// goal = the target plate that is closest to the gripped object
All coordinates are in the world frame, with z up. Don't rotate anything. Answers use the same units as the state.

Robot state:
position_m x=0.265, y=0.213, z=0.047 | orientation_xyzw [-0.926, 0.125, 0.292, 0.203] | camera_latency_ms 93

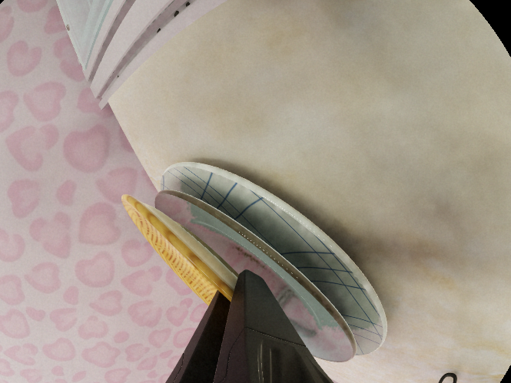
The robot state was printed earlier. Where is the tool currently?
x=0.265, y=0.213, z=0.047
